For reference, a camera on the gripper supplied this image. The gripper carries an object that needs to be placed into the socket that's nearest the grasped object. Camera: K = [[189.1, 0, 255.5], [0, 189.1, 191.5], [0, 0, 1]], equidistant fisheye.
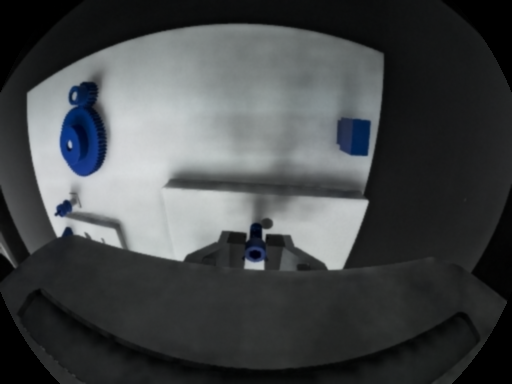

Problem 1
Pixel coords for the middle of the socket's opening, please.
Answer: (266, 223)
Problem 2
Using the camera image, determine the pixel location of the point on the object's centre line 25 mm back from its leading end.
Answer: (255, 250)
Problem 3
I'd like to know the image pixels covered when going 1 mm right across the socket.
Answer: 1.4
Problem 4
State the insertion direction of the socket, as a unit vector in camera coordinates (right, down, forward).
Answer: [0.01, -0.40, 0.91]
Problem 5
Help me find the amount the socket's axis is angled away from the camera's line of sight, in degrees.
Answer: 34 degrees
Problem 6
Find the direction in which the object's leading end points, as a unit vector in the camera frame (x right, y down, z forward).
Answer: [0.02, -0.39, 0.92]
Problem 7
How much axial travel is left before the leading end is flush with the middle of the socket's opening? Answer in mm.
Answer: 2 mm
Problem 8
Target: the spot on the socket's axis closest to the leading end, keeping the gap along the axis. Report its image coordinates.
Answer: (266, 225)
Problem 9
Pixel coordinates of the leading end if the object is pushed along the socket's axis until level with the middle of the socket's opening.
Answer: (256, 225)
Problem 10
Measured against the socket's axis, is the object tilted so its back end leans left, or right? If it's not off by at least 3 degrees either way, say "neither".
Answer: neither
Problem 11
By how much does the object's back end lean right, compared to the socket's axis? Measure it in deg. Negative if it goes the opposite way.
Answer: -1
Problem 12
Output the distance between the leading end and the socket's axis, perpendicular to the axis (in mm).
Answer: 7 mm
